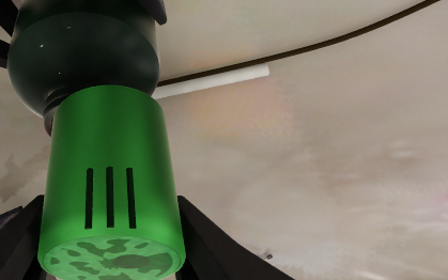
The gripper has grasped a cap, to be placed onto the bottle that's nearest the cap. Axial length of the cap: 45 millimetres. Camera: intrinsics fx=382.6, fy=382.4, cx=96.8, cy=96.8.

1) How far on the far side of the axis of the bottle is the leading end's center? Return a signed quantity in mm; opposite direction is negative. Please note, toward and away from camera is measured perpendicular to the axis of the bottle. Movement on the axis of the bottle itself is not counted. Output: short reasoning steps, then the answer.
Leading end at (109,123), bottle at (79,128)
Gap along the axis ≈ 3.5 mm
Pushed straight on, it lands at (109,115)
Its miss has a component of 14.1 px closer to the camera
Scale that way ≈ 1.85 px/mm
Offset = 14.1 / 1.85 = 7.6 mm
So: -7.6
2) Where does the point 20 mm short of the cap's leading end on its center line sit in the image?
(109,176)
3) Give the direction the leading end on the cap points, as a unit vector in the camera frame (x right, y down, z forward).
[0.01, -0.72, 0.69]
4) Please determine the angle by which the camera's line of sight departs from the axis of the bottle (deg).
52
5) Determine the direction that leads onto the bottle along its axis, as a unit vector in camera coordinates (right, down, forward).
[0.03, -0.73, 0.68]
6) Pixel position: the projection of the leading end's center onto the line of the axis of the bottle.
(79,136)
